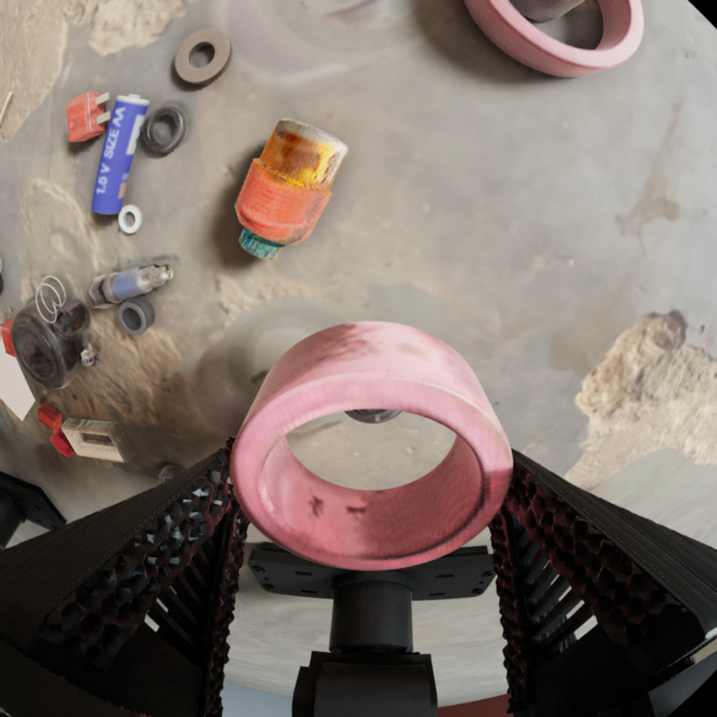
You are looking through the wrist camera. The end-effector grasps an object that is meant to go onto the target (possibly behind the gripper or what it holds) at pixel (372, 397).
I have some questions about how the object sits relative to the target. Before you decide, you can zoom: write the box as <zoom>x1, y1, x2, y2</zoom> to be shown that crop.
<zoom>140, 260, 510, 630</zoom>
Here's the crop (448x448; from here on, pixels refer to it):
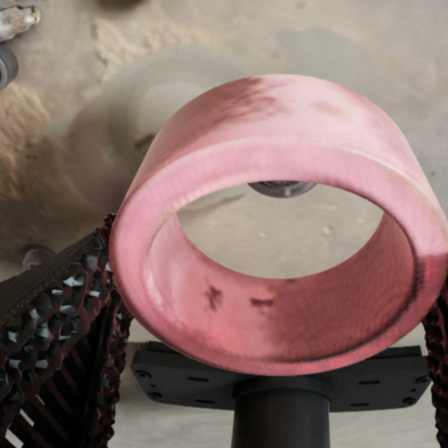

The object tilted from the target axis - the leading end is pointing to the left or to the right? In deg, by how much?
1° left

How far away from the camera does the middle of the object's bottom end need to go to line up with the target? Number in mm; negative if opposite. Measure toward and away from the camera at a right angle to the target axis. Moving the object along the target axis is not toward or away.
+10

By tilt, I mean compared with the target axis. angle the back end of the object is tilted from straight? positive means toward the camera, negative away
+4°
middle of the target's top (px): (281, 166)
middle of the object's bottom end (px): (279, 204)
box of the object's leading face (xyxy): [143, 72, 416, 295]
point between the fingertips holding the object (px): (280, 243)
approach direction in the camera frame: [0.05, -0.51, 0.86]
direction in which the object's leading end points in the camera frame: [0.03, -0.44, 0.90]
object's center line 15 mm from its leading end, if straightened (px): (278, 248)
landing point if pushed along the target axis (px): (281, 139)
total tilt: 5°
